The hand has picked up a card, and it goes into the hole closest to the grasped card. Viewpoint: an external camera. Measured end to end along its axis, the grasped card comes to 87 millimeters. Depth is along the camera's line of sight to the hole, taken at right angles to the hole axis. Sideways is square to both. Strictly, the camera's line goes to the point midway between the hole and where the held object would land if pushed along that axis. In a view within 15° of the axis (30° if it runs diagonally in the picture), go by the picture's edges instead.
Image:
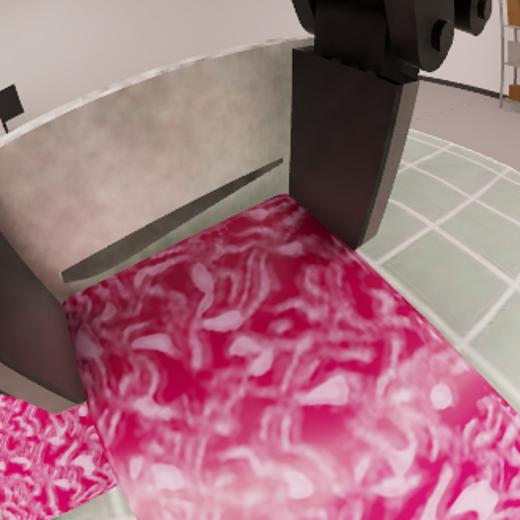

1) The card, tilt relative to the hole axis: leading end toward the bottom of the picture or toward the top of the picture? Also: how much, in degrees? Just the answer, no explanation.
13 degrees up
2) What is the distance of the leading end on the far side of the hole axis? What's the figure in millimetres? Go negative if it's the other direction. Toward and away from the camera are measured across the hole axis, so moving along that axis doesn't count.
-0.6
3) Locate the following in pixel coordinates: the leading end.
(176, 242)
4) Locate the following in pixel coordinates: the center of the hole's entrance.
(186, 215)
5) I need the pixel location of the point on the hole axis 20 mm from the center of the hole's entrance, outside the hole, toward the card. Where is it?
(239, 251)
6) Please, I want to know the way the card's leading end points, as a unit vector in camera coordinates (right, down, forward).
[-0.53, -0.56, 0.64]
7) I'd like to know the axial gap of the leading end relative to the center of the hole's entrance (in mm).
4.3
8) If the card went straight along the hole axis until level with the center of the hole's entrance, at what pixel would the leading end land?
(168, 235)
